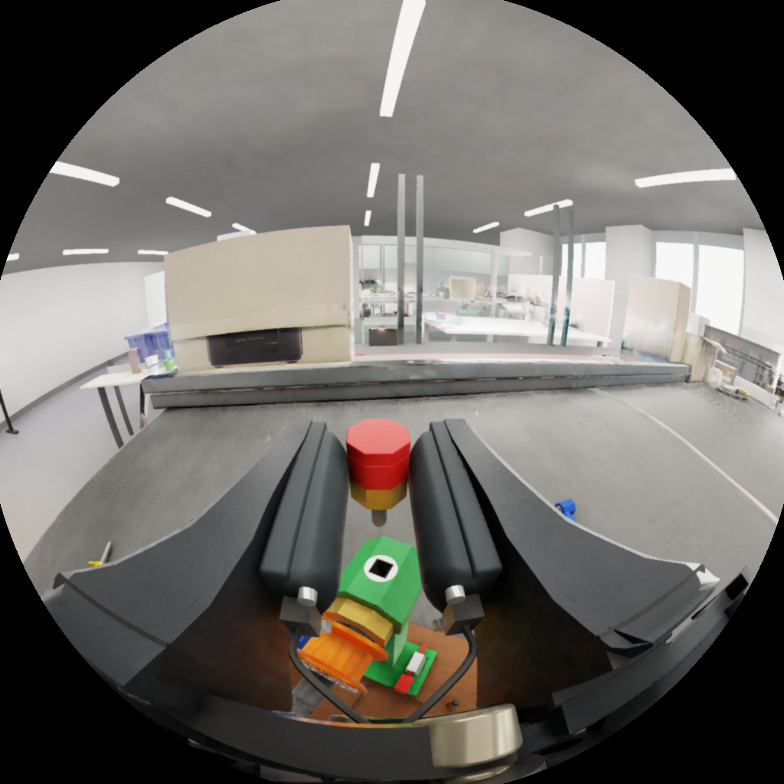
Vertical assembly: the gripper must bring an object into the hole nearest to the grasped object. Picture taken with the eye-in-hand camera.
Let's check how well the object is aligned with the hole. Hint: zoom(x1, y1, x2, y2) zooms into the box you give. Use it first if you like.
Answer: zoom(280, 420, 480, 620)
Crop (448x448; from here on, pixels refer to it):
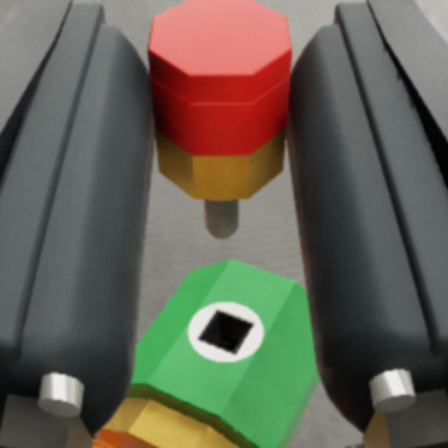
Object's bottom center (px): [221, 231]
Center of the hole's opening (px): [226, 331]
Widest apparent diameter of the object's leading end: 31 px
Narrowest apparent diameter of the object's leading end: 23 px
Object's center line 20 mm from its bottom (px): [220, 138]
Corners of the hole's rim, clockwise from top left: [217, 311], [251, 324], [234, 352], [199, 338]
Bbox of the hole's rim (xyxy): [199, 311, 251, 352]
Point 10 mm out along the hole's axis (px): [224, 300]
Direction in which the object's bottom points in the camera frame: [-0.02, 0.90, 0.43]
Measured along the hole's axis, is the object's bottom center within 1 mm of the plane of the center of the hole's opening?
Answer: No
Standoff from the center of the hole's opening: 24.6 mm
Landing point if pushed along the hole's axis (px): [225, 318]
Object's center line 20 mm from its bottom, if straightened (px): [218, 132]
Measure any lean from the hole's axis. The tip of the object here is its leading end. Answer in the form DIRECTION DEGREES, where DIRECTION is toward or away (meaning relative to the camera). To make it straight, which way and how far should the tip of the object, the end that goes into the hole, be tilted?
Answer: toward 4
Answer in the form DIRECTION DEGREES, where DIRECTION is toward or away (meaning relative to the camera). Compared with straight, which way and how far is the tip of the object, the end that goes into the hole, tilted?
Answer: away 4
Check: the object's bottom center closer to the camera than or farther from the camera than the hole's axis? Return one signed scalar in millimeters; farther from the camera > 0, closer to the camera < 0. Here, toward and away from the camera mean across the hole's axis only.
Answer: 2.9
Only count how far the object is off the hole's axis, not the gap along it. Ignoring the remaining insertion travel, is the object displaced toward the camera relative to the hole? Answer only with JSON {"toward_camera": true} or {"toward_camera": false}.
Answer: {"toward_camera": false}
